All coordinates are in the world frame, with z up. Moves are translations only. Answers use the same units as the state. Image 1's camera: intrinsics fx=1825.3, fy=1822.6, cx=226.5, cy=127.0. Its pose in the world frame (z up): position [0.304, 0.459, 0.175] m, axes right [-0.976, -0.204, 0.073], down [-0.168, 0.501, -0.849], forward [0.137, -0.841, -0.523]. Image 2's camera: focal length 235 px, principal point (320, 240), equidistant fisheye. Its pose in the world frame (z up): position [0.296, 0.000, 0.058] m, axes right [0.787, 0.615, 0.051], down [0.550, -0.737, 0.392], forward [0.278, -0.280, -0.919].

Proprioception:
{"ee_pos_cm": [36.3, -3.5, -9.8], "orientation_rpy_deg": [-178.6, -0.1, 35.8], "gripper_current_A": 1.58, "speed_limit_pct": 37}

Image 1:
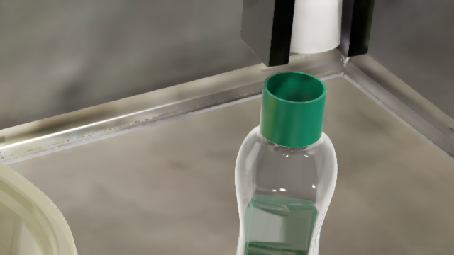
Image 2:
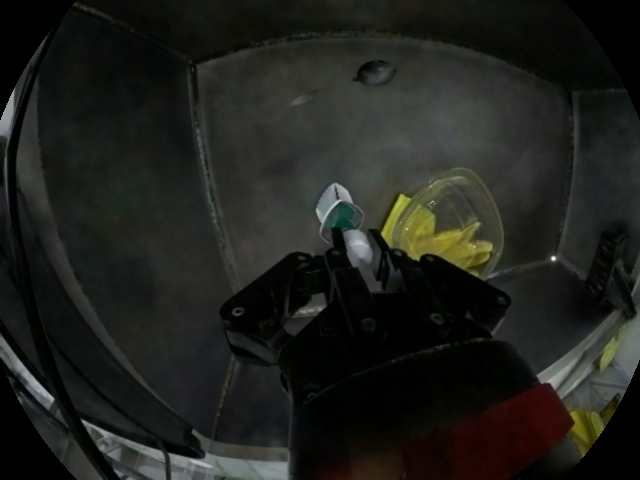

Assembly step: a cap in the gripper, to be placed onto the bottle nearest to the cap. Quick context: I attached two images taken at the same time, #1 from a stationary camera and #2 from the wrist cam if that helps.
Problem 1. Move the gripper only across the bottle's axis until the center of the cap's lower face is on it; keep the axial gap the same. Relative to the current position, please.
[0.1, -0.3, 0.0]
